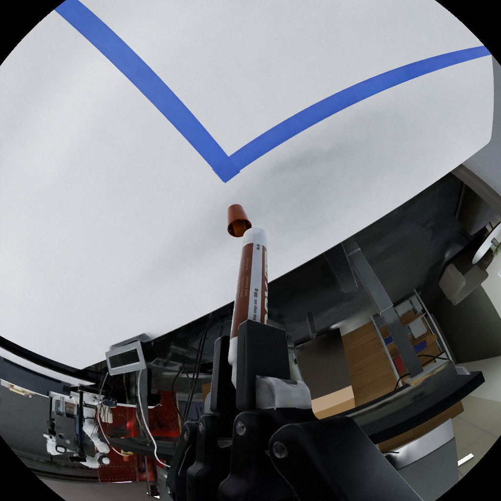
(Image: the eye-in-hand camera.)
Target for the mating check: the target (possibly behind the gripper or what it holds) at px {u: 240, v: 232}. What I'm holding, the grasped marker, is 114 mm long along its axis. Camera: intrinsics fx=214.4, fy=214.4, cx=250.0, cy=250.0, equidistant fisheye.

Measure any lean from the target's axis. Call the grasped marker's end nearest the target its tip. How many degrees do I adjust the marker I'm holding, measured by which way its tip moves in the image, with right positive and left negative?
-13°
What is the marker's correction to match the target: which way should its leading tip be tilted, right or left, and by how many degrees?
Left, 13 degrees
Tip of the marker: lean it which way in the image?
Left
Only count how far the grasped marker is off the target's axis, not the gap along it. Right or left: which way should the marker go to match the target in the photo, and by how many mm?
Left, 9.5 mm
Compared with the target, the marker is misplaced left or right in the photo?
Right
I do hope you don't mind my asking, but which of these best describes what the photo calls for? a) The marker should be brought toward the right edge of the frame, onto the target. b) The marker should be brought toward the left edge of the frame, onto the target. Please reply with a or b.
b
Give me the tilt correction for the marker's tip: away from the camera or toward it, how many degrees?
Toward the camera, 9°
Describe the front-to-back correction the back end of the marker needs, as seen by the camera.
Leaning away from the camera
